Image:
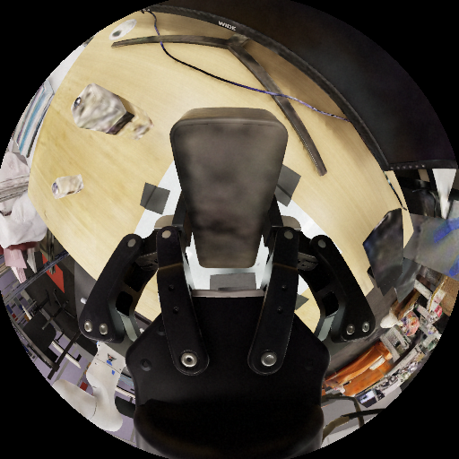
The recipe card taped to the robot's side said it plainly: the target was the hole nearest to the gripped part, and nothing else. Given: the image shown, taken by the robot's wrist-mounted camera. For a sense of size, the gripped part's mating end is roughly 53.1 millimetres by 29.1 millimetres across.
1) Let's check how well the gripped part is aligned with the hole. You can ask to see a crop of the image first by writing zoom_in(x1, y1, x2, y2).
zoom_in(40, 80, 320, 360)
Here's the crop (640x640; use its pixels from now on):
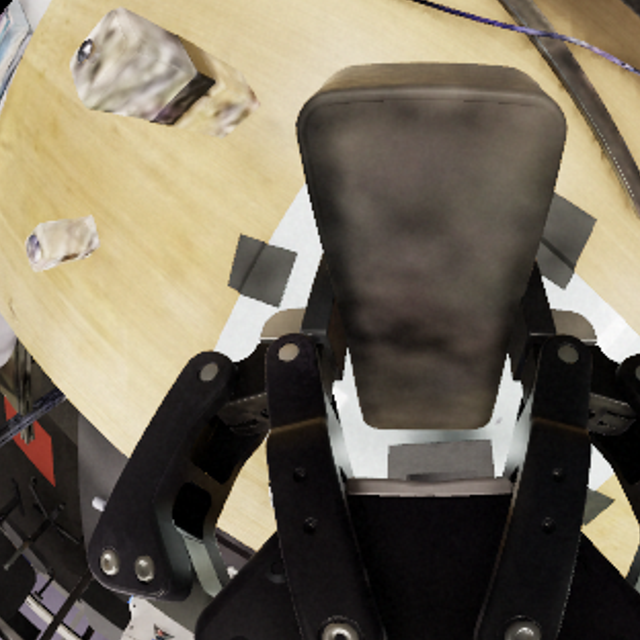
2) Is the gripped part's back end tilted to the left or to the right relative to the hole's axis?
Right
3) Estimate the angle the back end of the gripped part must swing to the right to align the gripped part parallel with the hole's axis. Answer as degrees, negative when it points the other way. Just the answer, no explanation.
-5
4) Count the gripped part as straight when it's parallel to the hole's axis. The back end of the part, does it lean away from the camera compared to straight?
No
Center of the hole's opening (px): (442, 491)
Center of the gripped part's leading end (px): (426, 402)
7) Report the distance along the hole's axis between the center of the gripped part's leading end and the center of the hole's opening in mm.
Unclear from this far: probably 128 to 157 mm. A closer look would settle it.
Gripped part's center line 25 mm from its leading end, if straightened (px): (420, 368)
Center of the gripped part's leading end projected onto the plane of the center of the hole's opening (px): (442, 492)
